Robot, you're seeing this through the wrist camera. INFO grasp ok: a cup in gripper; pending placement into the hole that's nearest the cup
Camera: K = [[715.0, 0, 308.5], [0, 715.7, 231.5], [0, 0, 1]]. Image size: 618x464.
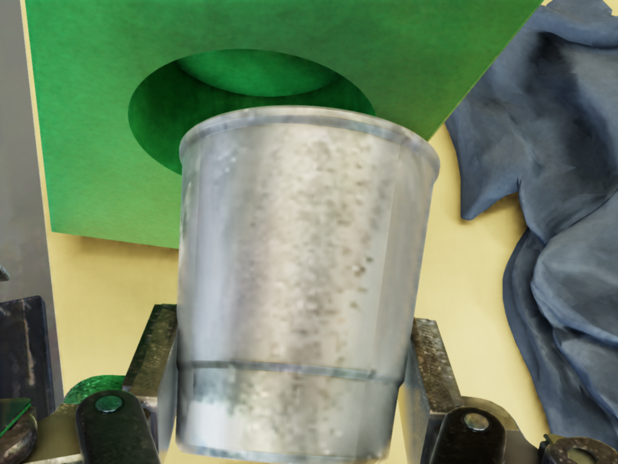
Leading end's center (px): (309, 162)
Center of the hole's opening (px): (253, 132)
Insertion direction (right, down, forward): [0.03, -0.91, 0.42]
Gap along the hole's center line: 1.41 cm
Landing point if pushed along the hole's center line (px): (310, 115)
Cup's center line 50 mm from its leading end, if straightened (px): (302, 357)

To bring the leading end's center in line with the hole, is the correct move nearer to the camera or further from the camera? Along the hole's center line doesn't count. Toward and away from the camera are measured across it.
Further

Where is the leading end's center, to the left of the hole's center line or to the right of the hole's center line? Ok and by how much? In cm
Right, 1.48 cm

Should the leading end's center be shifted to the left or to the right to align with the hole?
Left

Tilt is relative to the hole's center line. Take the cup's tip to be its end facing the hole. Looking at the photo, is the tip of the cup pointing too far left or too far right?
It's pointing too far right.

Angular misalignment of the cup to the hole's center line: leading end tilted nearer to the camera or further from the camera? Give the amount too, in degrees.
Nearer, 10°
